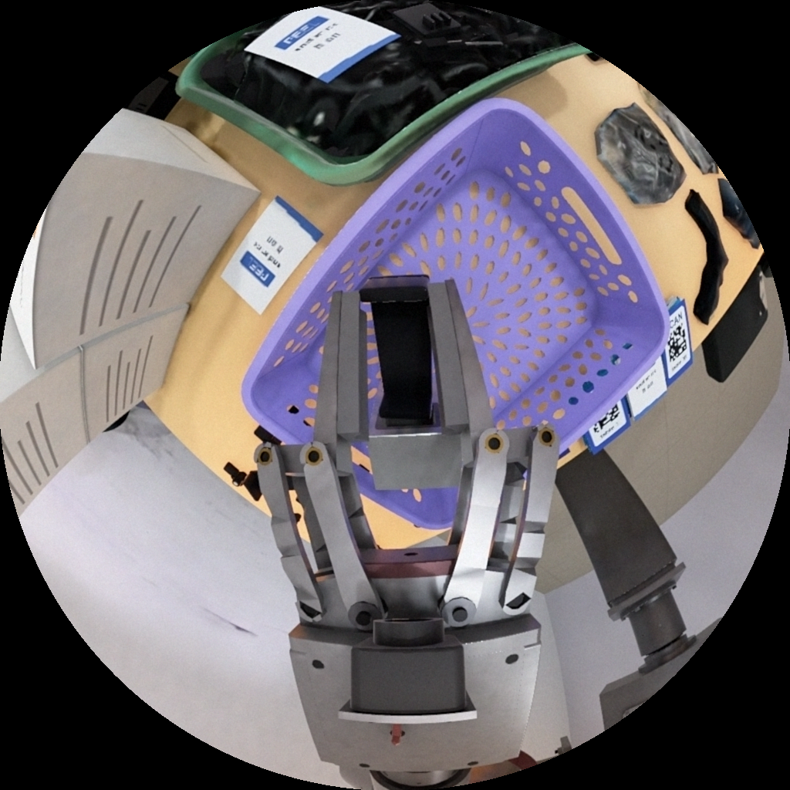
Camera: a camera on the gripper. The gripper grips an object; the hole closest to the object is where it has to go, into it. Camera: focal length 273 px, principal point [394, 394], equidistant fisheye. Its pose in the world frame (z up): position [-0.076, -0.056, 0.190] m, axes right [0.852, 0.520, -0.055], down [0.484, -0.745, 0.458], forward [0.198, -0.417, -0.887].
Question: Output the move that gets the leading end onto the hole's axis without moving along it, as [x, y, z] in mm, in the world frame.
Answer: [0.8, 0.6, 4.7]
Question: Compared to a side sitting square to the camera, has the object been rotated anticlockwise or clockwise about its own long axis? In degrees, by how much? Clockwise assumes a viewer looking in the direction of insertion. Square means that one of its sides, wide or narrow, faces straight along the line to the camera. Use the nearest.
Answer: Clockwise, 10°
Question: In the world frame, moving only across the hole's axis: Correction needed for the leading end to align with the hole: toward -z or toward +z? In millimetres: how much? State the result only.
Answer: +z, 4.7 mm
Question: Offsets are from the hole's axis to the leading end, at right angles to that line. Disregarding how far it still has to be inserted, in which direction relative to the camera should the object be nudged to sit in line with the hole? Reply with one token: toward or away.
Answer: toward
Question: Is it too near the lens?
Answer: No
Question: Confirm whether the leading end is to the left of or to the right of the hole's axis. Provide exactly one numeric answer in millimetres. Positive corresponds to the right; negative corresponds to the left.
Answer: -0.7
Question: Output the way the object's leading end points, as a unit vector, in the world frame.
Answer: [0.58, -0.79, -0.21]
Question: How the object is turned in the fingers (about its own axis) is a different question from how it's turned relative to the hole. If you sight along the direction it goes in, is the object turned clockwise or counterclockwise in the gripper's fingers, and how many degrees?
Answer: Clockwise, 9 degrees
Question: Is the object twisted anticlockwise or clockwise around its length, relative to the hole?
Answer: Clockwise
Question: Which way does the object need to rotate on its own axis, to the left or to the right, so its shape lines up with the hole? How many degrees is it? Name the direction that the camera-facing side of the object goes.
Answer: Right, 7°
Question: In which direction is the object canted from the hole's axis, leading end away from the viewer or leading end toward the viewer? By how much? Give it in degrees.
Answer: Away, 12°
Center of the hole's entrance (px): [408, 415]
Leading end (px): [406, 407]
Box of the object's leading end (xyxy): [378, 395, 432, 421]
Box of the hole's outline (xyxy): [380, 404, 436, 427]
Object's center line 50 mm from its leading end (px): [399, 331]
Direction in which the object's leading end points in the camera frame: [0.09, 0.77, 0.63]
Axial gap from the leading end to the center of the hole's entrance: 2.6 mm
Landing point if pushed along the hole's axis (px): [407, 411]
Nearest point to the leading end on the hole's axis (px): [408, 411]
